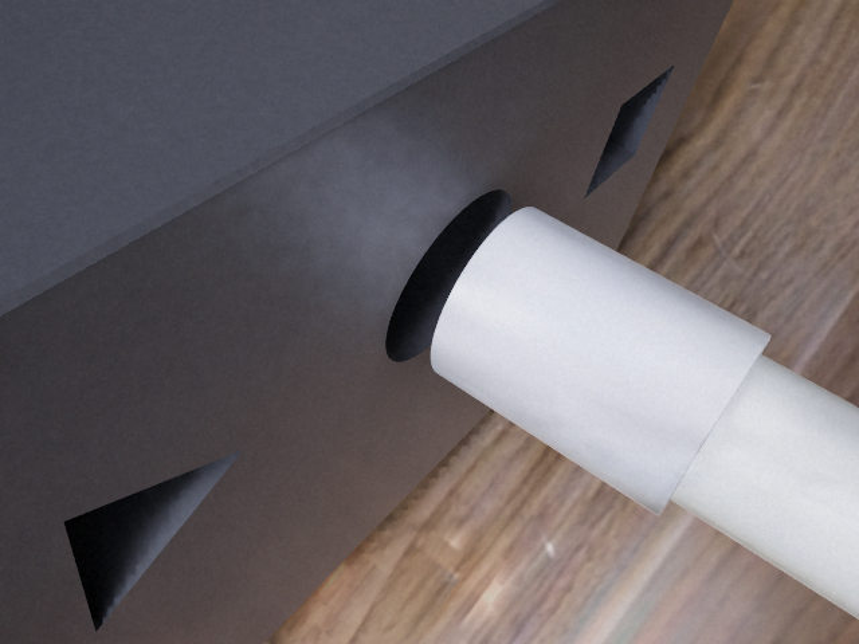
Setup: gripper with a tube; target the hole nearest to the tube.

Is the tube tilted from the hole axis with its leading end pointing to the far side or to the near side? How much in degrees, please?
far side, 2°
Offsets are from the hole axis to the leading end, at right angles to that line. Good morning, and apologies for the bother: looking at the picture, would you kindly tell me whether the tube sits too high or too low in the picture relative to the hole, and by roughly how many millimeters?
Too high, by 1.5 mm
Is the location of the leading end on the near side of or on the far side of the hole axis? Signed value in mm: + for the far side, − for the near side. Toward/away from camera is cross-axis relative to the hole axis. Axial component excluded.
2.0
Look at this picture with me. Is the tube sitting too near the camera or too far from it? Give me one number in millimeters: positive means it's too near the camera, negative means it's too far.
-2.0 mm
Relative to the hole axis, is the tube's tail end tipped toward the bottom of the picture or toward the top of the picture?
up
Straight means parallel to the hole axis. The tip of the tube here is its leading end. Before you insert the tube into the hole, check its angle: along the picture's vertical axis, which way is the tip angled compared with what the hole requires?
Down
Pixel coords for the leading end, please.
[486, 291]
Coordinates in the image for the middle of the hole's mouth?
[451, 278]
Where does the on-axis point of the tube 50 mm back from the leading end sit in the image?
[749, 447]
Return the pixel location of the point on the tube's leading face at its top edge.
[536, 209]
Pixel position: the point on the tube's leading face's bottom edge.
[437, 373]
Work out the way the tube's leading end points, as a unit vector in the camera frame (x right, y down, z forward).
[-0.80, -0.50, 0.34]
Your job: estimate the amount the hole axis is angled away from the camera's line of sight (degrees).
72°
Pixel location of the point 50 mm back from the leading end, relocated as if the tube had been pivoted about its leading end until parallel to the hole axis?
[739, 462]
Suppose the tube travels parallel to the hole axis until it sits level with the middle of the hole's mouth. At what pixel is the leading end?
[459, 273]
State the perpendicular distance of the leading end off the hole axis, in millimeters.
2.6 mm
